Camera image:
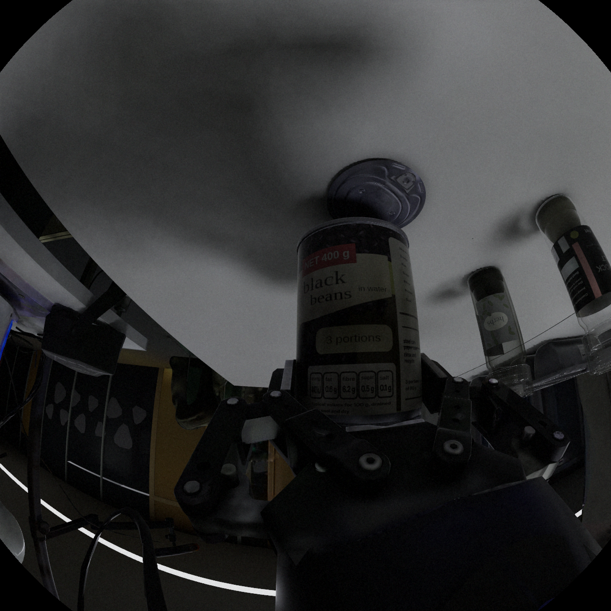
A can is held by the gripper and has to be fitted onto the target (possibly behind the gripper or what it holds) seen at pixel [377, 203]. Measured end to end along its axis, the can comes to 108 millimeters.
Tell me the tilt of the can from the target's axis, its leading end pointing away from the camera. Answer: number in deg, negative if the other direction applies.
-10
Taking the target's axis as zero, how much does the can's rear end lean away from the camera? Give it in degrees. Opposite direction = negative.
10
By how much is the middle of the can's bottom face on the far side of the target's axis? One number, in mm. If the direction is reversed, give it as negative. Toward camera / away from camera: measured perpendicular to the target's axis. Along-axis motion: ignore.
16.7
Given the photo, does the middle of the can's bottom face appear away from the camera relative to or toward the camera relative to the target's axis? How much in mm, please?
away, 16.7 mm
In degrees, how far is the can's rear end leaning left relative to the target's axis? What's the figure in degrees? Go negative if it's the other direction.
3
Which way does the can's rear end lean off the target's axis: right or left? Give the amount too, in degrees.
left, 3 degrees
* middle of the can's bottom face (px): (353, 248)
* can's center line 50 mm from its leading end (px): (357, 322)
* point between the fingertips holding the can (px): (353, 367)
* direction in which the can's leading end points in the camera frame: [0.01, -0.96, 0.29]
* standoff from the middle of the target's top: 22.7 mm
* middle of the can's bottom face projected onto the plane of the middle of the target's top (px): (350, 224)
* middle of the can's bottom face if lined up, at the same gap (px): (383, 227)
